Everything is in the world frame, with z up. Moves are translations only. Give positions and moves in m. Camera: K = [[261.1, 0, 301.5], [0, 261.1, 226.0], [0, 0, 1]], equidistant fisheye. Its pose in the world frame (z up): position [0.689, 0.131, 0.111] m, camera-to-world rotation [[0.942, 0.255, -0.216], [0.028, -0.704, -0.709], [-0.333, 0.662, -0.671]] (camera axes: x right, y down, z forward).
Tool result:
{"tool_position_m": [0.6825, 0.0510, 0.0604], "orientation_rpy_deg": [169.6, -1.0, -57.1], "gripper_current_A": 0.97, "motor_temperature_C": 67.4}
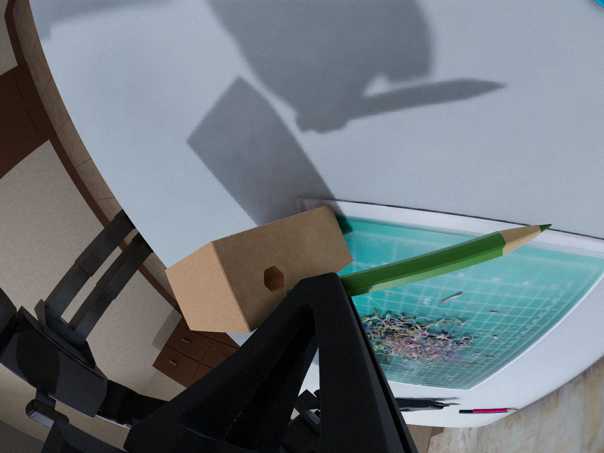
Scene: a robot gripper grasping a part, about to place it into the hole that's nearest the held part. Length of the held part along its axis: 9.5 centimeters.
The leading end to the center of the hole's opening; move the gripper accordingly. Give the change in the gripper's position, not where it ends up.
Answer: [-0.0087, 0.0011, -0.0045]
